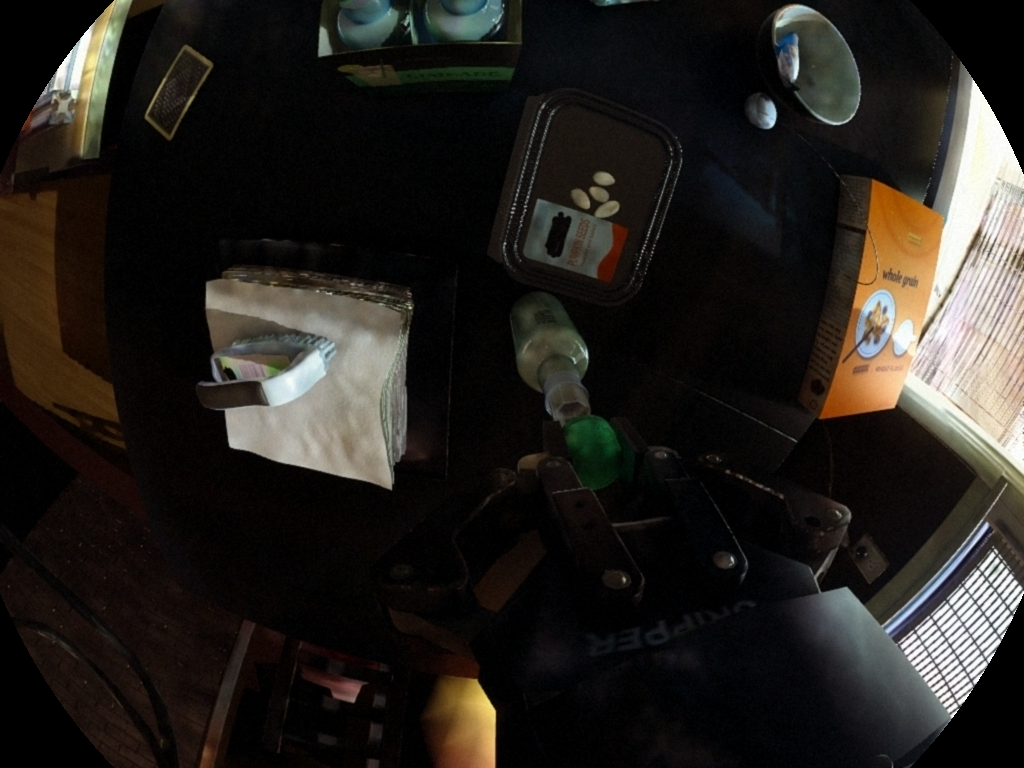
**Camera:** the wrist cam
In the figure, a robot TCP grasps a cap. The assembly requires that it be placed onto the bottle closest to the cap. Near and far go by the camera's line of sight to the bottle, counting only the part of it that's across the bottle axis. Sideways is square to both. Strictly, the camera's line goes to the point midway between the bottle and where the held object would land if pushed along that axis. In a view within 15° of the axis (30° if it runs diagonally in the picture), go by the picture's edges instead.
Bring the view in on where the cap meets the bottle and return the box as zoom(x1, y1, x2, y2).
zoom(510, 350, 640, 480)
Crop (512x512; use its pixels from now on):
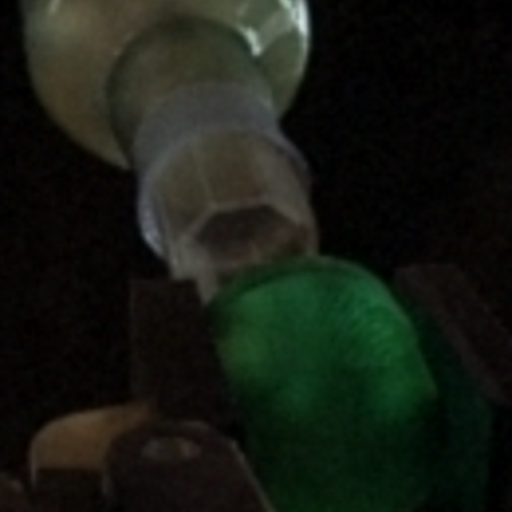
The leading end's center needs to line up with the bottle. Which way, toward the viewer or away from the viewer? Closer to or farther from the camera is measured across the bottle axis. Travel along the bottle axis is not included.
away
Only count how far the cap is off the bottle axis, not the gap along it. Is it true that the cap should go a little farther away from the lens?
Yes
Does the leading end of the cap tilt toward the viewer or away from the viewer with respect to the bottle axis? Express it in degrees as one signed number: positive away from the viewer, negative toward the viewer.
3
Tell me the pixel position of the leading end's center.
(295, 349)
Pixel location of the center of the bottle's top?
(246, 262)
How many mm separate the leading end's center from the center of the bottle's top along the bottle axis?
27.3 mm
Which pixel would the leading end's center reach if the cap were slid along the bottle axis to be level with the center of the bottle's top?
(249, 221)
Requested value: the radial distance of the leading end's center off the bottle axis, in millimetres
6.3 mm
